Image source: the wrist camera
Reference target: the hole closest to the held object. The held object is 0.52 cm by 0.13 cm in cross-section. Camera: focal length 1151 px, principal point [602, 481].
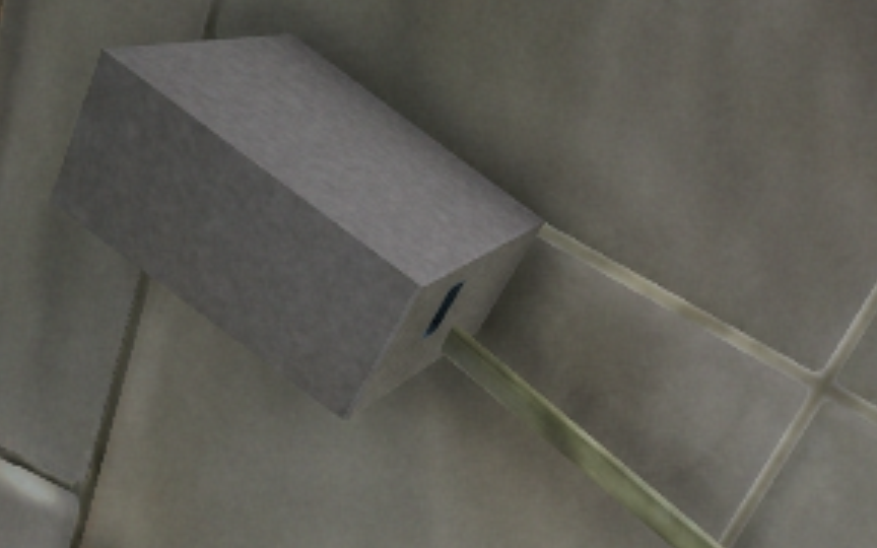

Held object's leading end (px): [448, 338]
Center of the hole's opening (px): [443, 309]
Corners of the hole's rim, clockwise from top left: [450, 289], [465, 280], [436, 329], [421, 339]
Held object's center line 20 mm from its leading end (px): [560, 432]
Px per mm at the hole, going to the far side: 1.6
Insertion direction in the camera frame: [-0.80, -0.60, 0.01]
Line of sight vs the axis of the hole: 78°
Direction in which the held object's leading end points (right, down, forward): [-0.76, -0.64, 0.10]
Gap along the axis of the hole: 3.3 mm
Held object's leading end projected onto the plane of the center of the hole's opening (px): [428, 323]
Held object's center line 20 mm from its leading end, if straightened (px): [566, 426]
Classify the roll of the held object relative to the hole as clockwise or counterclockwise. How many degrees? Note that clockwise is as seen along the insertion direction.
Can't tell exactly from this view: probably between 7° counterclockwise and 44° counterclockwise. I'd look again from closer, or from another side.
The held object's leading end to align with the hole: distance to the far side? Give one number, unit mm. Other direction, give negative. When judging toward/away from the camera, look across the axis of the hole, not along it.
2.6
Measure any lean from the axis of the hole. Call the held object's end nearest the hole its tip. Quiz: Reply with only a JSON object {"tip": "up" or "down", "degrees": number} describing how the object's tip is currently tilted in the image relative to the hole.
{"tip": "up", "degrees": 3}
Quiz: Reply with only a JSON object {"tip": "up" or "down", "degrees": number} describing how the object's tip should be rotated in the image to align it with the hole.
{"tip": "down", "degrees": 3}
